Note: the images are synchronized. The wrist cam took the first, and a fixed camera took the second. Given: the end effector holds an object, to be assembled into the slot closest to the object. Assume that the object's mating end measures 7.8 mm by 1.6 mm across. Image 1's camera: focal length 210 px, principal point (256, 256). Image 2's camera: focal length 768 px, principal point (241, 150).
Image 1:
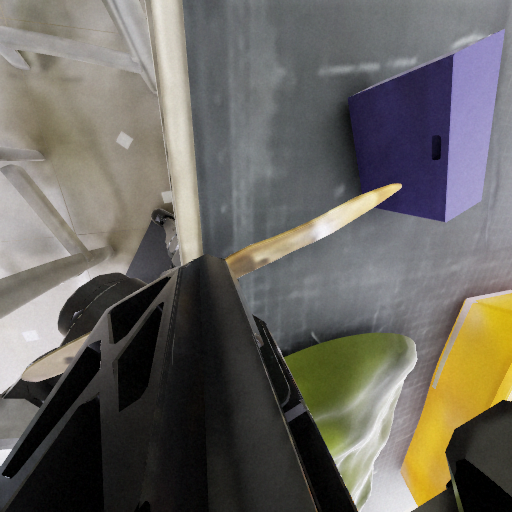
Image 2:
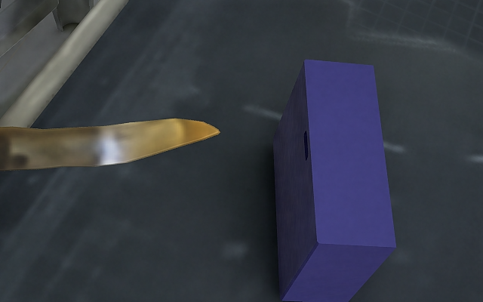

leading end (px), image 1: (402, 184)
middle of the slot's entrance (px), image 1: (436, 147)
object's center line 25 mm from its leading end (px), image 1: (340, 217)
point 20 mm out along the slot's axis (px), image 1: (398, 169)
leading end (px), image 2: (220, 130)
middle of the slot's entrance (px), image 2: (306, 145)
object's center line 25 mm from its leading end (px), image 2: (133, 136)
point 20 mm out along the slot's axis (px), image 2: (241, 140)
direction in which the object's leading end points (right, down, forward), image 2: [1.00, -0.07, 0.04]
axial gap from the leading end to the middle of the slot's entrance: 28 mm
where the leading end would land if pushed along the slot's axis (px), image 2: (313, 137)
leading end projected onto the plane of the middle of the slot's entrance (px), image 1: (459, 152)
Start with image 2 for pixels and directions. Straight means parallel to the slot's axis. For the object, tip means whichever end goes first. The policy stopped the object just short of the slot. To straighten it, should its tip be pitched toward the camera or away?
Its tip should be pitched away from the camera.
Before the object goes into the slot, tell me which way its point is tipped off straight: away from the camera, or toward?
Toward
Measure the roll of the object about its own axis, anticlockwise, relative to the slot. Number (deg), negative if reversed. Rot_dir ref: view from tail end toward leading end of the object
-23
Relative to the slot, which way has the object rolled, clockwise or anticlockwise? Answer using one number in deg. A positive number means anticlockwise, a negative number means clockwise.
-23
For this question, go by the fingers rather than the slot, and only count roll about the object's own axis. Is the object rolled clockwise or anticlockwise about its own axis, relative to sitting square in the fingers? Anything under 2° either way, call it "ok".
clockwise
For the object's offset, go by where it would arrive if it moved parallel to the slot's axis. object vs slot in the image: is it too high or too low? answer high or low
high
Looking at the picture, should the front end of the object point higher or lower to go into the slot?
lower
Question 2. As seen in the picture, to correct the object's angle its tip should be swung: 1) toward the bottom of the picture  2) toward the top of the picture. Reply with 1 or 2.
1
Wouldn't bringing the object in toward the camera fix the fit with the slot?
No
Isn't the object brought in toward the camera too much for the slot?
Yes
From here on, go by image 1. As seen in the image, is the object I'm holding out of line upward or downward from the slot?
downward
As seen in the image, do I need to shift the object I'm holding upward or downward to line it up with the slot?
upward
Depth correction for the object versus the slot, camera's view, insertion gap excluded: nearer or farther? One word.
farther
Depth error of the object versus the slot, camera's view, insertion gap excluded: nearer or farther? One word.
nearer
